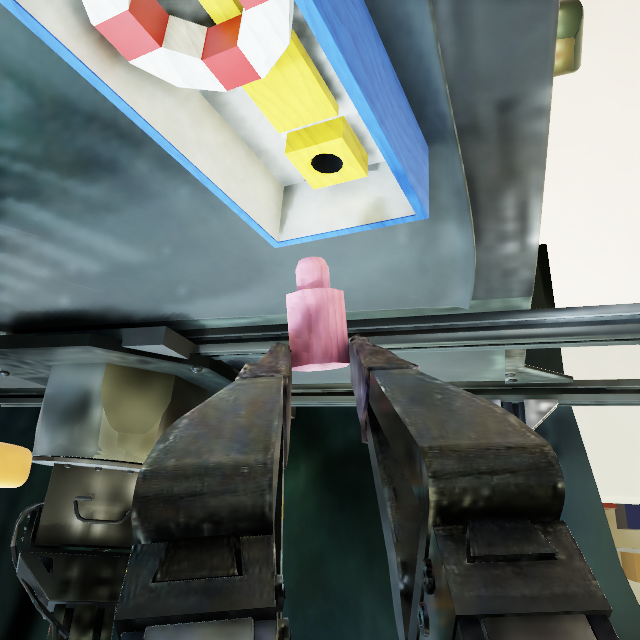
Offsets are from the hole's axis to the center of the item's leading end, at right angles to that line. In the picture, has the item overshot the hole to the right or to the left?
It has overshot to the left.
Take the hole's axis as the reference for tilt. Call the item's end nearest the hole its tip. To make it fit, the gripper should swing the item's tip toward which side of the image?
Right
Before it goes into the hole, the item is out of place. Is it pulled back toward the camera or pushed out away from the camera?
Pulled back
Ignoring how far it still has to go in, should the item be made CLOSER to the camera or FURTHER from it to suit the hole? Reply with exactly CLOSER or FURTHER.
FURTHER
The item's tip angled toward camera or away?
toward
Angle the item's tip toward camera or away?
away
